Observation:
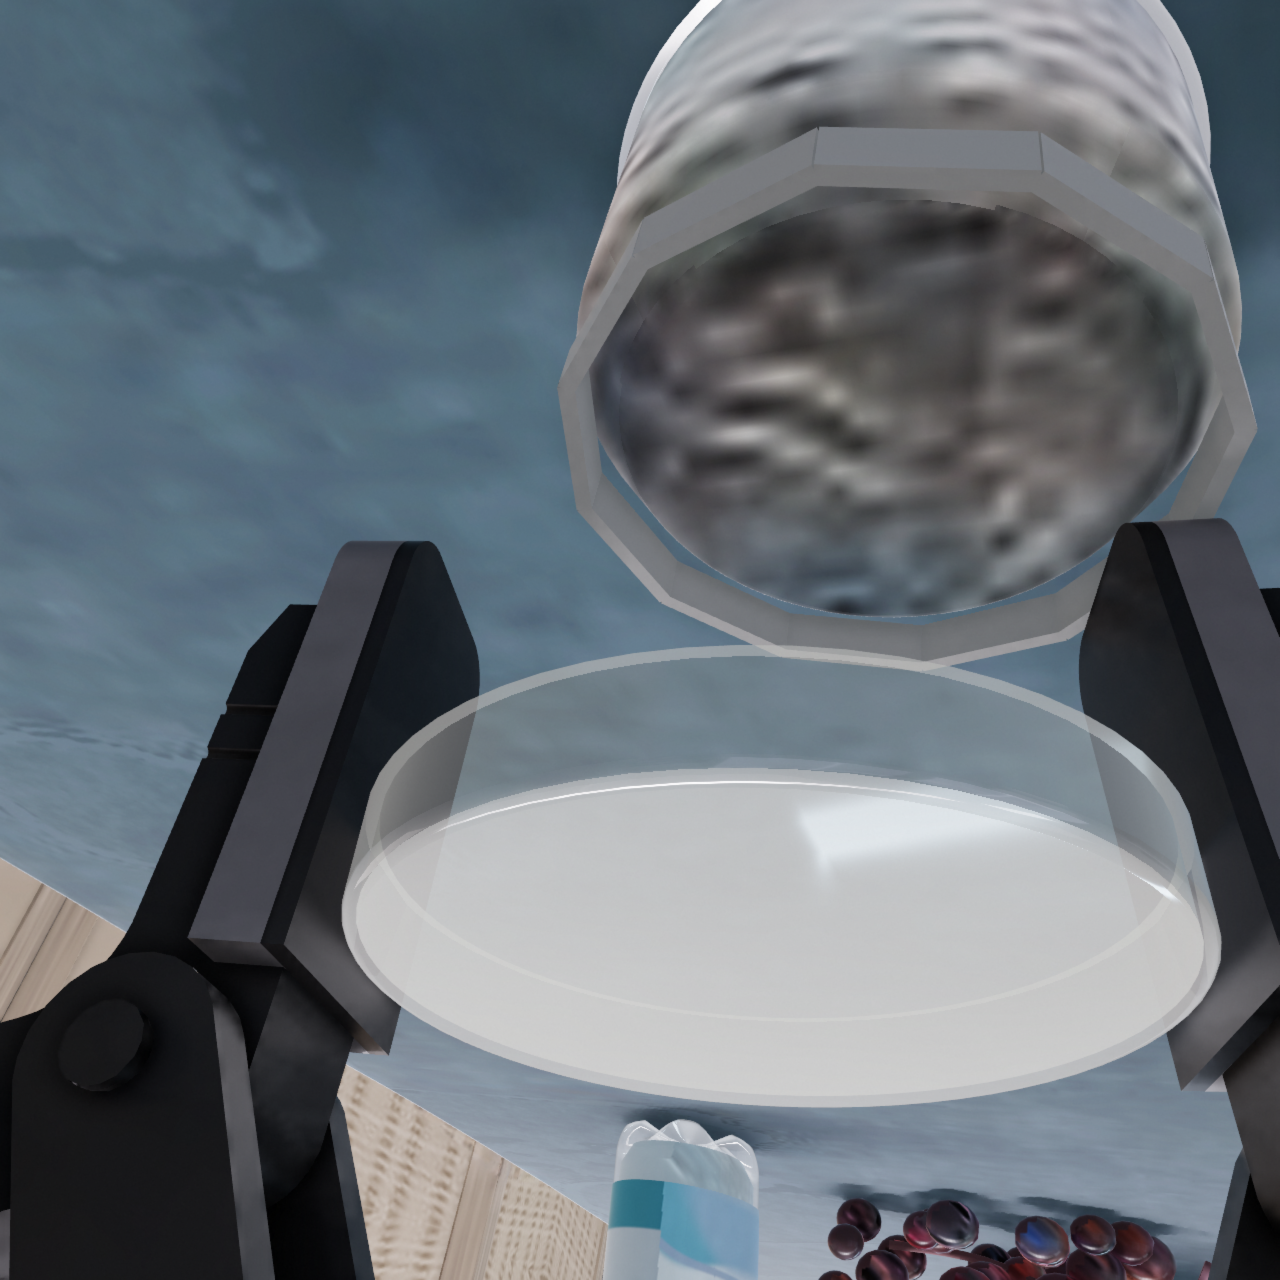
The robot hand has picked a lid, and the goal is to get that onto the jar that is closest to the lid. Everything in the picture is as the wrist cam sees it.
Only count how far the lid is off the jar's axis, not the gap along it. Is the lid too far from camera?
Yes
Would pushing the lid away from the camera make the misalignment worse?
Yes
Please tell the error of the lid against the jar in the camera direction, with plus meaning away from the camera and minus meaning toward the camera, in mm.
+14.5 mm
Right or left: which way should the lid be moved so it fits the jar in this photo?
right
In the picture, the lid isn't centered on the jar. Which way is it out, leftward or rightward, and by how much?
Leftward, 6.2 mm
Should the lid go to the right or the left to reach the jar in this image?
The right
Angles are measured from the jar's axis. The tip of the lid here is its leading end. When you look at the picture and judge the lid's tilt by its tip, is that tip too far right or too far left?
The tip is too far left.
